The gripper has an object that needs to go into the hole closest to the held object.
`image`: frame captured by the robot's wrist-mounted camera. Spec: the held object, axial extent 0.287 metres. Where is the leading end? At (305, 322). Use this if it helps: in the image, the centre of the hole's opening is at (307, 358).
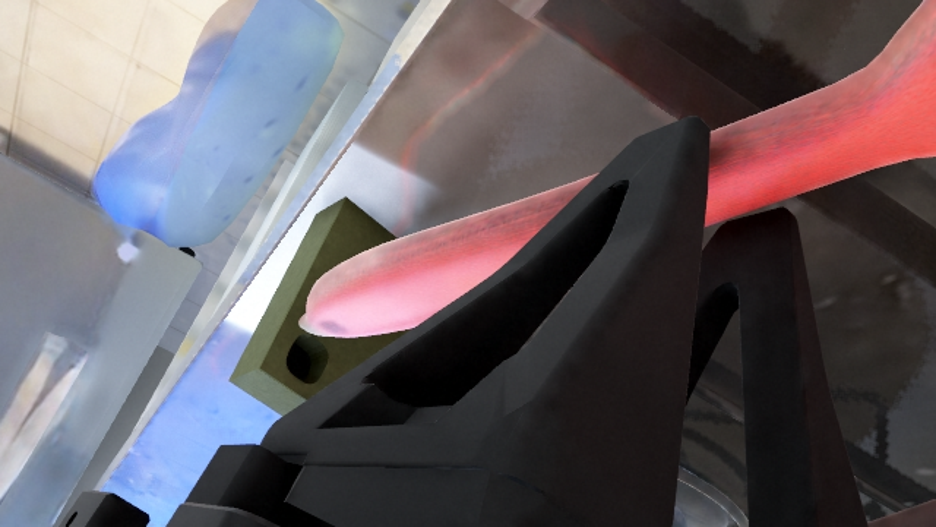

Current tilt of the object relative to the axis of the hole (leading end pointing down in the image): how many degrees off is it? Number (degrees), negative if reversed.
-2
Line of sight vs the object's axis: 28°
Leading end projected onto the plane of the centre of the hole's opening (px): (288, 330)
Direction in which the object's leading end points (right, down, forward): [-0.58, 0.21, 0.79]
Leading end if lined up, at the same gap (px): (325, 352)
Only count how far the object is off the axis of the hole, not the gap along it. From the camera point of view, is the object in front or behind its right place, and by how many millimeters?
In front, 2.5 mm
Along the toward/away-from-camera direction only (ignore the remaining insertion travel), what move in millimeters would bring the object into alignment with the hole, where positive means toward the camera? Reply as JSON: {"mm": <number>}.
{"mm": -2.5}
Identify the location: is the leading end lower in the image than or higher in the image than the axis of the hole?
Higher
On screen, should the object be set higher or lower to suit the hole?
lower
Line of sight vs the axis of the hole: 34°
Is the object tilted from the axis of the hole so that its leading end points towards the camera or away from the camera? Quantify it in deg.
Away, 7°
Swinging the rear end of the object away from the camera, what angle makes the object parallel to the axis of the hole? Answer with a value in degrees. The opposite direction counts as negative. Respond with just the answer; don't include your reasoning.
7
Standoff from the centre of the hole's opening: 9.9 mm
